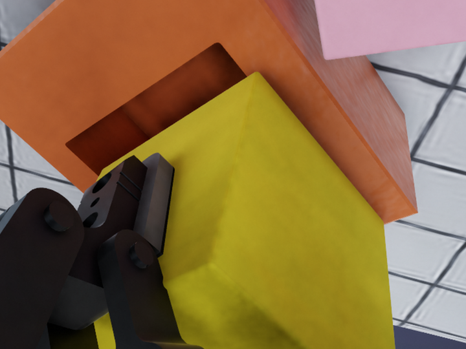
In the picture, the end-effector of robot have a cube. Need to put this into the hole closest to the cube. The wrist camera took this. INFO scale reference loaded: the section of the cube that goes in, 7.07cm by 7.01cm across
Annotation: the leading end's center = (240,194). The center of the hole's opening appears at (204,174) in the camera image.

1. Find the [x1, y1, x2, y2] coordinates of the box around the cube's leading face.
[101, 68, 384, 281]
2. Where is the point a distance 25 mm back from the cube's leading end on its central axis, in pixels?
(228,249)
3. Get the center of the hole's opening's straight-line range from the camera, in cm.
17.6 cm
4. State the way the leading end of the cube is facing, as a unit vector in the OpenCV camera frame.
[0.17, -0.64, 0.75]
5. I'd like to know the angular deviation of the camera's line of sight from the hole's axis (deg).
43
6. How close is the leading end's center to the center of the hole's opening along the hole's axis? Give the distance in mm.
1 mm
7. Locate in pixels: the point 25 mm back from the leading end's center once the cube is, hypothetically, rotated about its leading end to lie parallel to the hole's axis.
(227,249)
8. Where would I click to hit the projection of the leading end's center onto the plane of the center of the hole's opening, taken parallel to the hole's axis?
(241,192)
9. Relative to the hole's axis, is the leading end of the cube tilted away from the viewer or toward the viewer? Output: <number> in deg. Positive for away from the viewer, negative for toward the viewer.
0
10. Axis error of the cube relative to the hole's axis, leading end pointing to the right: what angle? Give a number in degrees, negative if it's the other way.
-1
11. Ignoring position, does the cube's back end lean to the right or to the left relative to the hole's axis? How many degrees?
1° right
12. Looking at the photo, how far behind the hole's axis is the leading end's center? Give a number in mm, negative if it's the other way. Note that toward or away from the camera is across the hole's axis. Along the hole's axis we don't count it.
4
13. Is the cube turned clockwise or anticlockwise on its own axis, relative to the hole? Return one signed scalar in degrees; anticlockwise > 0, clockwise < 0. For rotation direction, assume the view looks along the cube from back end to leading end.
1
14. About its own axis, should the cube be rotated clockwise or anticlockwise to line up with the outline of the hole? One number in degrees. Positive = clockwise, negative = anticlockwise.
1
